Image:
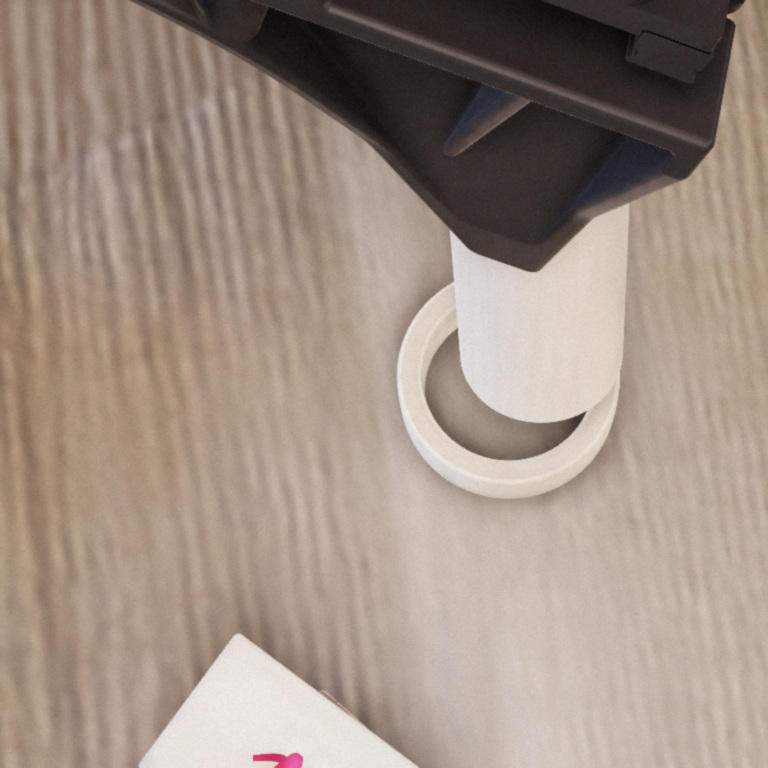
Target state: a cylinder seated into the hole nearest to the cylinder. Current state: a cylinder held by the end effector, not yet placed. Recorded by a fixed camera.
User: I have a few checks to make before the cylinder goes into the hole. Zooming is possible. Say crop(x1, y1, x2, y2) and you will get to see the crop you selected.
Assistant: crop(310, 160, 700, 550)
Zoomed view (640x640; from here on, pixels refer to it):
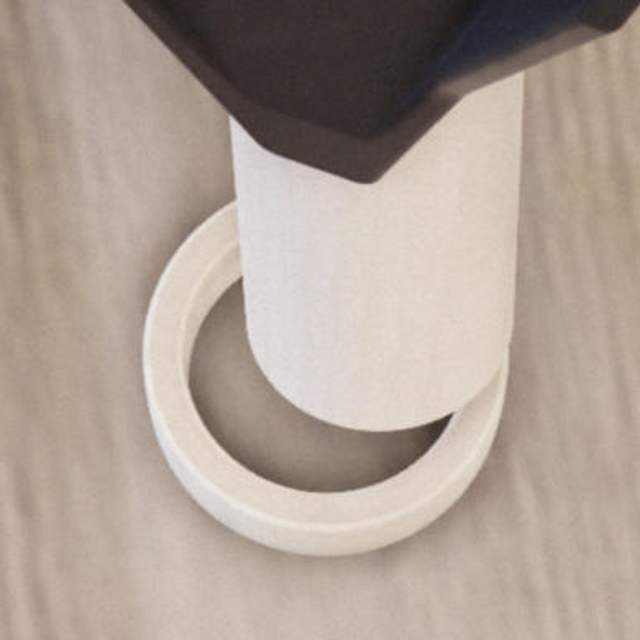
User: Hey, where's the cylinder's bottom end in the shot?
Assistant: (379, 314)
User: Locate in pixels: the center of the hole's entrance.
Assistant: (324, 351)
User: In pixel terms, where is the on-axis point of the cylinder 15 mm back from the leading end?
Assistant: (378, 244)
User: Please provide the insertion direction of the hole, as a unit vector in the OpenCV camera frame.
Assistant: [0.05, 0.24, 0.97]
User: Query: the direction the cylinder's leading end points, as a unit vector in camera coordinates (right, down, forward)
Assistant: [0.07, 0.49, 0.87]
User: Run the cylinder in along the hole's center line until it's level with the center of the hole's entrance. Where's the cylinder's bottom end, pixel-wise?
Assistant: (378, 335)
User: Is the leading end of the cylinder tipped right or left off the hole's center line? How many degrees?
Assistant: 1° right
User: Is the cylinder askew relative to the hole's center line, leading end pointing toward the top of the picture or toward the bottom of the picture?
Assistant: Down
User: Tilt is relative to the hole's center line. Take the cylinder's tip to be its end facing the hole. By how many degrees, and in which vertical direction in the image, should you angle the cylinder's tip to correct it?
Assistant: 16° up
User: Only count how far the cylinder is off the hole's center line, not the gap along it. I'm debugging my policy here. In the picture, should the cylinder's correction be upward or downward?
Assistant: Downward
